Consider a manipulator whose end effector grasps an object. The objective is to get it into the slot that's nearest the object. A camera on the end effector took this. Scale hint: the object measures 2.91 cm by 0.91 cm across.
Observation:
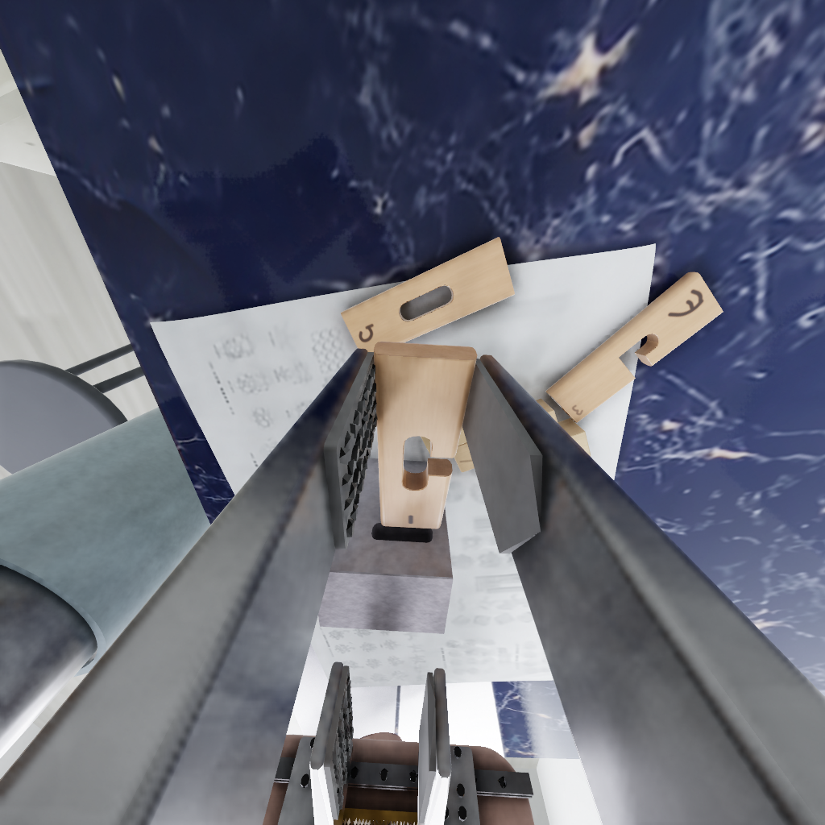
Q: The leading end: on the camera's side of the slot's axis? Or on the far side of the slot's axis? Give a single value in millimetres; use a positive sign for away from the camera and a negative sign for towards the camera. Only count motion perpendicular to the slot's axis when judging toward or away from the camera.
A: -2.1
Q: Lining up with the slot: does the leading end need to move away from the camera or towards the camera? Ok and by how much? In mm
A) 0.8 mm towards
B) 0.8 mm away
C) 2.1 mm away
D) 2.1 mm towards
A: C
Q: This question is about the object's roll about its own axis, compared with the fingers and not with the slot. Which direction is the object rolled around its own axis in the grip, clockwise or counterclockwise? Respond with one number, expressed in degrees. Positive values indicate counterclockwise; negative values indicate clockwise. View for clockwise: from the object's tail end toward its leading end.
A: -1.0
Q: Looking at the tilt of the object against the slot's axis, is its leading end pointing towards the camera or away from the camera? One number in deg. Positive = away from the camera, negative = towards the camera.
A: +15.3
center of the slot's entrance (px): [402, 532]
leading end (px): [411, 519]
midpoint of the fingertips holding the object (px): [421, 390]
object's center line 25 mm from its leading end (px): [413, 488]
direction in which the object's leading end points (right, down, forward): [-0.05, 0.77, 0.63]
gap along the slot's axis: 11.2 mm
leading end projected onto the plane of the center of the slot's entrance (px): [409, 536]
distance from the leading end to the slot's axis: 4.4 mm
